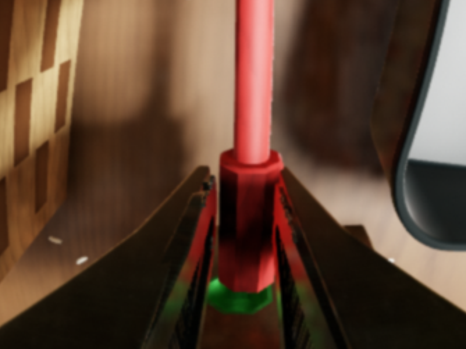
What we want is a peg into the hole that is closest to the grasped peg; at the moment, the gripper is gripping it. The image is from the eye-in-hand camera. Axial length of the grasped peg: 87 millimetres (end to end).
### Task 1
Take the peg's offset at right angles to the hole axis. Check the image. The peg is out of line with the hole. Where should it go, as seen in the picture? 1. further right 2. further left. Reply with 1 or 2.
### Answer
2
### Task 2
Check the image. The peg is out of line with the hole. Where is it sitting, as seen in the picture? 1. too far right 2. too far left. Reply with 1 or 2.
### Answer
1
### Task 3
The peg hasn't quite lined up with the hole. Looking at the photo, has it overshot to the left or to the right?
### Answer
It has overshot to the right.
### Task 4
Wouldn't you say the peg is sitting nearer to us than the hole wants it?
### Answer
Yes
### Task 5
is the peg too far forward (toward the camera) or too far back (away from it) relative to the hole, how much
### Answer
too far forward, 2 mm
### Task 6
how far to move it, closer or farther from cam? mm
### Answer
farther, 2 mm
